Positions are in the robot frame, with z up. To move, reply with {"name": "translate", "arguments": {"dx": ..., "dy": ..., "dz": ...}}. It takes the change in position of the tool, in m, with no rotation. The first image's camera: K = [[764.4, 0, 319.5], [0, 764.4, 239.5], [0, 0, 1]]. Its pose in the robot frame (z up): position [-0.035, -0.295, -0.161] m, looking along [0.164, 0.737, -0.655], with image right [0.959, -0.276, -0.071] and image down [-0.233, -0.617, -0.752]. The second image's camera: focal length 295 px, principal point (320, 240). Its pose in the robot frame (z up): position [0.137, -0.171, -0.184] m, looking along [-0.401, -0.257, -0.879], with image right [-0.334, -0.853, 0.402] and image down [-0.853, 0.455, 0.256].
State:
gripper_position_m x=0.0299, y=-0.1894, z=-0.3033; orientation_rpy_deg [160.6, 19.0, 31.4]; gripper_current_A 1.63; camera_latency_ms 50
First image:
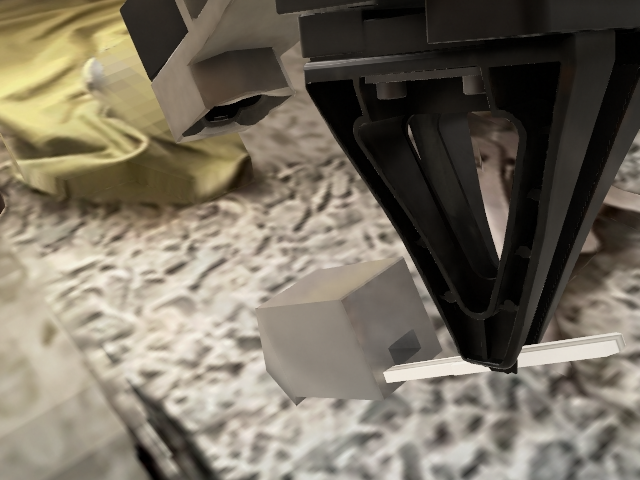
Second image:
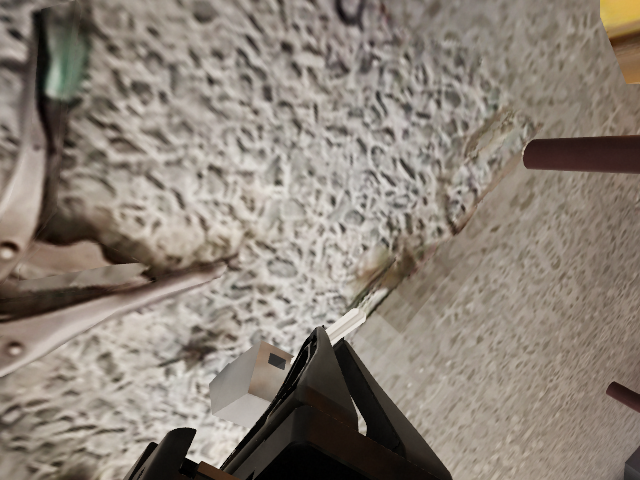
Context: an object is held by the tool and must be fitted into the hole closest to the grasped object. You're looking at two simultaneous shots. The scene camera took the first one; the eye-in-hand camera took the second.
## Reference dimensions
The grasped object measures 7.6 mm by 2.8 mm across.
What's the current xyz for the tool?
x=0.0299, y=-0.1894, z=-0.3033

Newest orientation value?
[160.6, 19.0, 31.4]
